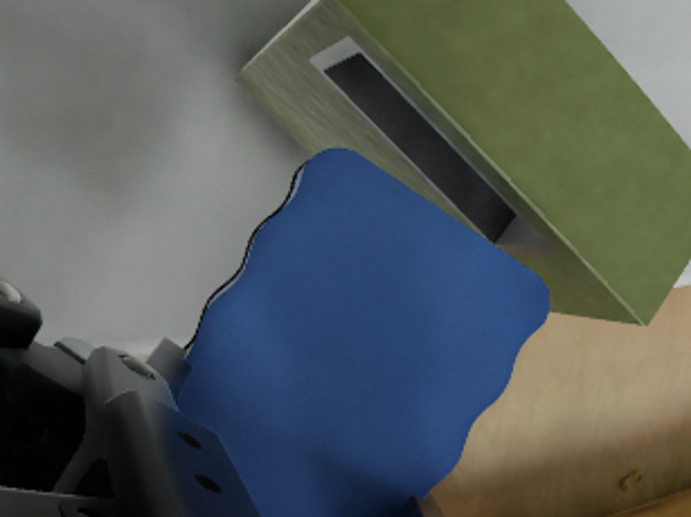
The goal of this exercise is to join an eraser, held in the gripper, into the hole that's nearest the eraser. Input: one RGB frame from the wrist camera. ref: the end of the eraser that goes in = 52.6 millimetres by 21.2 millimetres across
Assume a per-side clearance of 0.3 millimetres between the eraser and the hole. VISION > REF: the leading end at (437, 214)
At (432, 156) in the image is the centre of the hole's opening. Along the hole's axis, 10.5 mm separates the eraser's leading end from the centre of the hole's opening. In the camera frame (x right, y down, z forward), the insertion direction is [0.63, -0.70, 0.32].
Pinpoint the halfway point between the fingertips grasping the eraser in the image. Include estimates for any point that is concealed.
(269, 463)

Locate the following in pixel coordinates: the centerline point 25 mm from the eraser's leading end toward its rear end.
(364, 326)

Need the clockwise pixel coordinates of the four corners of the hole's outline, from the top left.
(322, 70), (357, 49), (546, 245), (493, 244)

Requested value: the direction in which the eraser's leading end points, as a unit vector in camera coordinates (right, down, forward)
[0.54, -0.81, 0.20]

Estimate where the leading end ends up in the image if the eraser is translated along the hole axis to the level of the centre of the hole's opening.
(470, 173)

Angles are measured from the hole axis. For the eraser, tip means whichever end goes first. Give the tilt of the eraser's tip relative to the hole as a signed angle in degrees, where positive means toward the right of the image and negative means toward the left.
-7°

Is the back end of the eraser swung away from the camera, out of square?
Yes

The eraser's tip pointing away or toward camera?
toward

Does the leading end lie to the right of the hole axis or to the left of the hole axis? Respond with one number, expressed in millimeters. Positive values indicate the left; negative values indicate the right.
-8

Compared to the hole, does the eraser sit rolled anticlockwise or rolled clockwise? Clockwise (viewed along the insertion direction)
anticlockwise

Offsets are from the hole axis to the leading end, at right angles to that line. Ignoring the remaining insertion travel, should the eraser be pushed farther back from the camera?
Yes.

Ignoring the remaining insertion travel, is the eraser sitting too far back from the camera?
No.
